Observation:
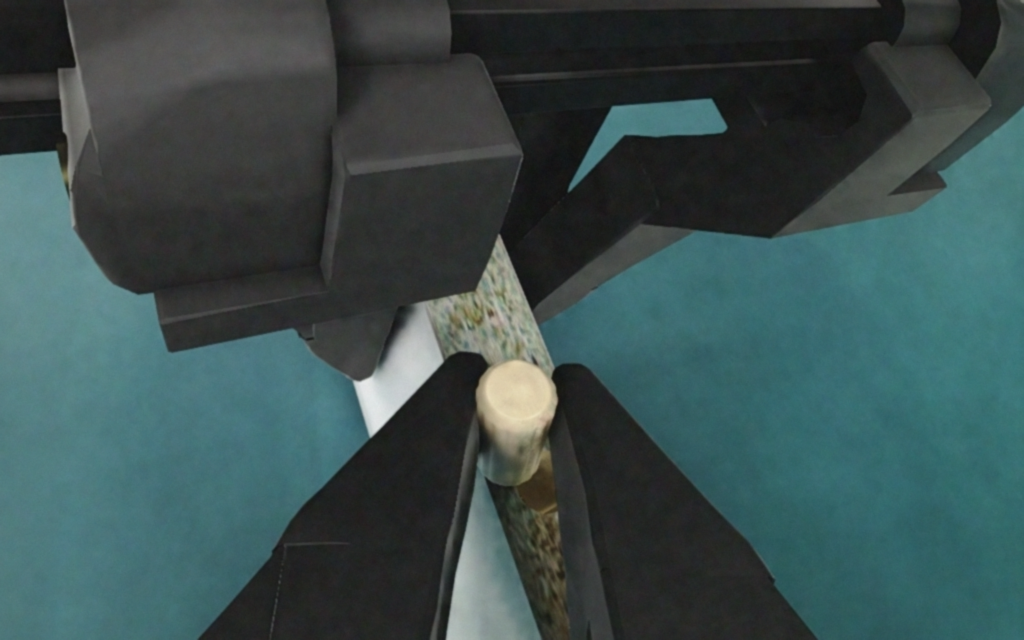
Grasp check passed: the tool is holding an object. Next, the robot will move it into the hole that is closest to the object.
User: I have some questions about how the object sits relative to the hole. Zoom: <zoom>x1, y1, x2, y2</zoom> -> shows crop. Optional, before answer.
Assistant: <zoom>410, 250, 750, 590</zoom>
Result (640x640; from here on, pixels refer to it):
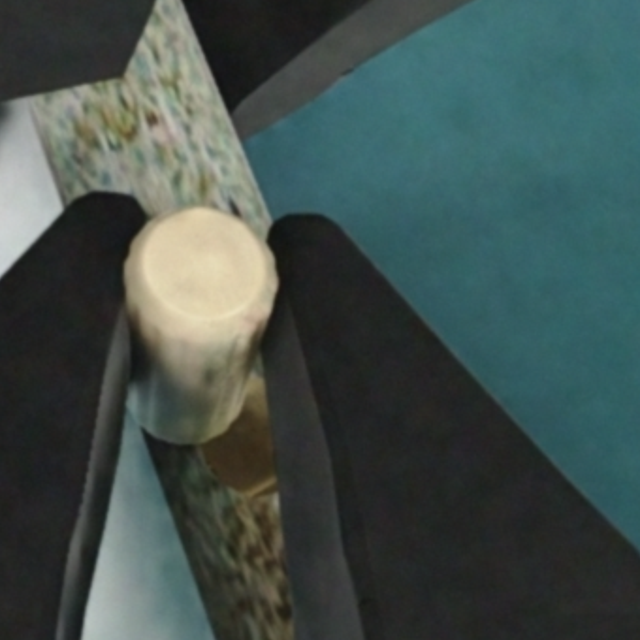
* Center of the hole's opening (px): [255, 435]
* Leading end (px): [182, 394]
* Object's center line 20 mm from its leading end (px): [198, 291]
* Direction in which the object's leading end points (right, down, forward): [-0.05, 0.44, 0.89]
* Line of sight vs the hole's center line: 25.8°
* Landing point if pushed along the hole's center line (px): [165, 410]
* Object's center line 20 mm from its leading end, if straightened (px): [294, 286]
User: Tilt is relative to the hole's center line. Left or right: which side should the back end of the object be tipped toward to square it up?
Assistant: Right
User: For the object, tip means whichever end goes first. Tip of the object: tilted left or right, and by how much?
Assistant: Right by 15.2°
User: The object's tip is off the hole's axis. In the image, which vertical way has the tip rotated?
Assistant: Up
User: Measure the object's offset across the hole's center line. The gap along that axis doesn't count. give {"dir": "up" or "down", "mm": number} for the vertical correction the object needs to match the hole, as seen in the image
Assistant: {"dir": "down", "mm": 1.2}
